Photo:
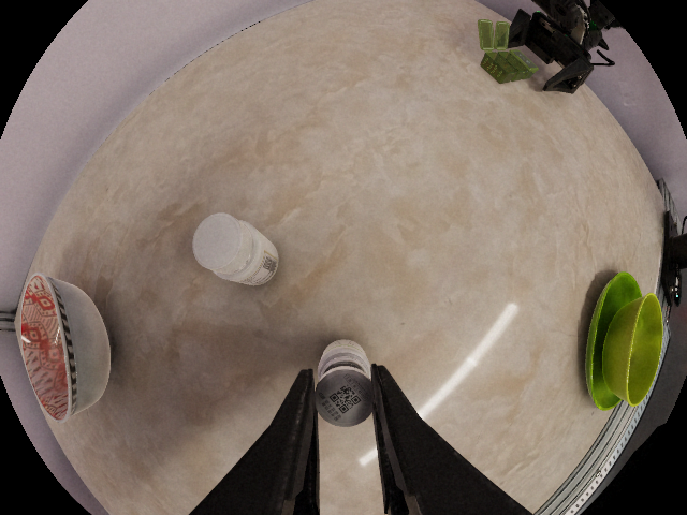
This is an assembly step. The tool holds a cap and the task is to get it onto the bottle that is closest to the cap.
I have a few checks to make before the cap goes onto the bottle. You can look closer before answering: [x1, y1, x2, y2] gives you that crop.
[310, 340, 420, 450]
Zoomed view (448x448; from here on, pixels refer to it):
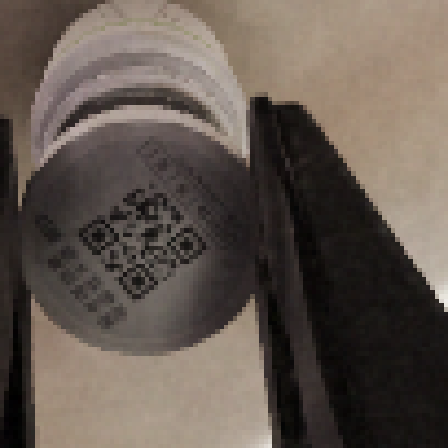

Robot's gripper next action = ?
Tilt the cap's rear end 10° away from the viewer, pivoting on its leading end. Shift the cap 3.1 mm toward the viewer. Then slide it straight on.

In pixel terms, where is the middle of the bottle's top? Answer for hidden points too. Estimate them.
(141, 174)

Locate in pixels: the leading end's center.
(142, 220)

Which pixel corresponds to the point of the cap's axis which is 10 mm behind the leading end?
(142, 238)

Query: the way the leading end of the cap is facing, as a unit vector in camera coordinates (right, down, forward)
[0.00, 0.36, 0.93]

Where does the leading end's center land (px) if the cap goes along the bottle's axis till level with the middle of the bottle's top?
(142, 198)
